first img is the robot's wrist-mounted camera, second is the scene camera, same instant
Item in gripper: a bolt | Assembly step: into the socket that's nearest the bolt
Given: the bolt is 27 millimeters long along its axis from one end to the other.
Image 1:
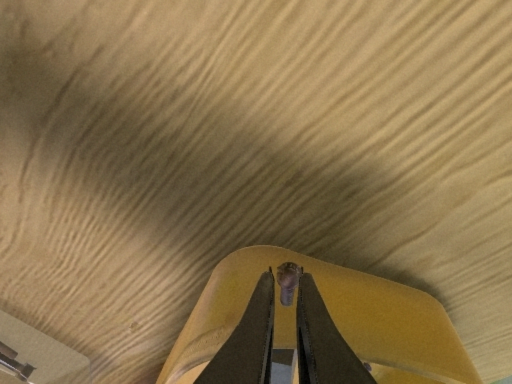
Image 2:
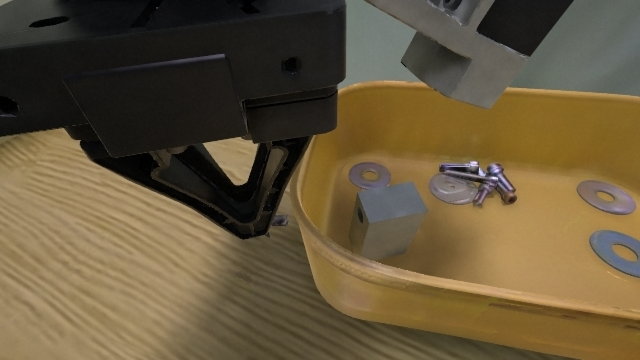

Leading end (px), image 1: (286, 302)
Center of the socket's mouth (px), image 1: (277, 344)
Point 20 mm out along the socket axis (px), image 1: (276, 320)
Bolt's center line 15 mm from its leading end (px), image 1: (286, 285)
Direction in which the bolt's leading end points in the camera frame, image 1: [0.05, 0.64, 0.77]
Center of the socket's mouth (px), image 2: (360, 215)
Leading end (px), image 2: (288, 220)
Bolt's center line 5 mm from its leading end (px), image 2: (278, 220)
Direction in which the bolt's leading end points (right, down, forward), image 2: [0.95, -0.01, 0.30]
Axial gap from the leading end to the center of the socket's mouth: 36.1 mm
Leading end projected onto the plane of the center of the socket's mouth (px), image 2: (357, 206)
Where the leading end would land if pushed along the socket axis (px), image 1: (285, 348)

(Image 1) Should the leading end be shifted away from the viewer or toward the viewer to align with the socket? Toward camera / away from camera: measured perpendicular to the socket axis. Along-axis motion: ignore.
Away

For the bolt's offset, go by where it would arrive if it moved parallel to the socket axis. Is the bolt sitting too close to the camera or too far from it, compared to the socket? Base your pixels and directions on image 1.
Too close

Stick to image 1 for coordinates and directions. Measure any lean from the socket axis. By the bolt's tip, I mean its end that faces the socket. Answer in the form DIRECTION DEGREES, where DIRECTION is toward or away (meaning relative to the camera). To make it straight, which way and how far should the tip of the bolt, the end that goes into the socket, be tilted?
toward 12

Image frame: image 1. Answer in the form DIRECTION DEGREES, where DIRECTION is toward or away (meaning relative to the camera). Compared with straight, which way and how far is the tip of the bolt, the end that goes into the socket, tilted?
away 12

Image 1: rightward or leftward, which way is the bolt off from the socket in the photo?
rightward

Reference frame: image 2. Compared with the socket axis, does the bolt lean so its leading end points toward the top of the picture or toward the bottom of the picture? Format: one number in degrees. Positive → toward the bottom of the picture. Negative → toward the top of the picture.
+8

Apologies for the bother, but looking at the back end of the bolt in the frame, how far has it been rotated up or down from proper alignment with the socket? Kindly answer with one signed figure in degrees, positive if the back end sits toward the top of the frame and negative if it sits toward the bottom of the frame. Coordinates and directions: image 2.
+8°
